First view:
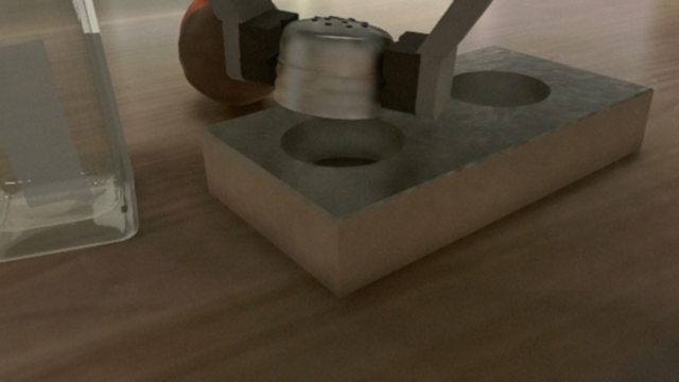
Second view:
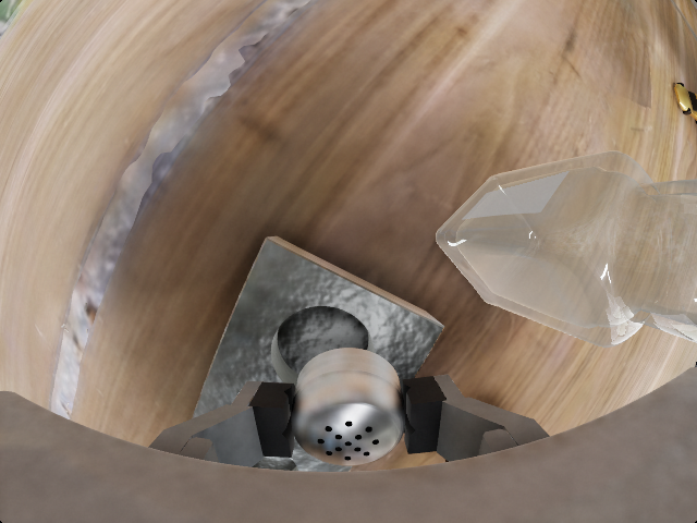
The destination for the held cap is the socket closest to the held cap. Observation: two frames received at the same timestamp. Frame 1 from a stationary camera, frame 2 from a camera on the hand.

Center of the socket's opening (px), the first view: (342, 139)
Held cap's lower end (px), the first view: (332, 101)
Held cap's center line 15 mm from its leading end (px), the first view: (337, 47)
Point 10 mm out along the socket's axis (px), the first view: (341, 103)
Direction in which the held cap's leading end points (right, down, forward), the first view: [-0.10, 0.91, 0.39]
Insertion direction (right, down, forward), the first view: [0.03, 0.87, 0.48]
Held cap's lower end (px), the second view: (348, 391)
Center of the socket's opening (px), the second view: (322, 356)
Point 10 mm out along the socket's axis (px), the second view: (322, 369)
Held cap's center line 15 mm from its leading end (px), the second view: (348, 424)
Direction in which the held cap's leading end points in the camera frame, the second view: [0.00, -0.24, 0.97]
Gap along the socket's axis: 6.0 mm
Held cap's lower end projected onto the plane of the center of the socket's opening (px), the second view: (346, 382)
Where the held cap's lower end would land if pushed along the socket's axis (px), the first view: (332, 121)
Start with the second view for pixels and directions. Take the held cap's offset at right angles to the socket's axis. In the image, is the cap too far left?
No
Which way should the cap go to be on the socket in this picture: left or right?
left
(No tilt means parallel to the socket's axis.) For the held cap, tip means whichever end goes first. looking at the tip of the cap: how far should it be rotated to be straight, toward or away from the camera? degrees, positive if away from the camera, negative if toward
+8°
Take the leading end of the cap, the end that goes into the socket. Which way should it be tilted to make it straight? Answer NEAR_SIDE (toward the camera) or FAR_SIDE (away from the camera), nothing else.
FAR_SIDE
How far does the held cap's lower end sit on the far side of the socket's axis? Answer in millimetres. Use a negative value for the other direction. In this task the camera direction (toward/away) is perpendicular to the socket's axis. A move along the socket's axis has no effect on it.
+10.4
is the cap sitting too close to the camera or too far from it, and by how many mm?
too far from the camera, 10.4 mm
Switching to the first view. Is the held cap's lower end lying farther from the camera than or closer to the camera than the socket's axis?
Farther
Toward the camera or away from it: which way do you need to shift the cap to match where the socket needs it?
Toward
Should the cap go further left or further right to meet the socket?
right
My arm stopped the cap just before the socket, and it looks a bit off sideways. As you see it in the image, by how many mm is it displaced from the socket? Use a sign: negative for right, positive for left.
+2.6 mm
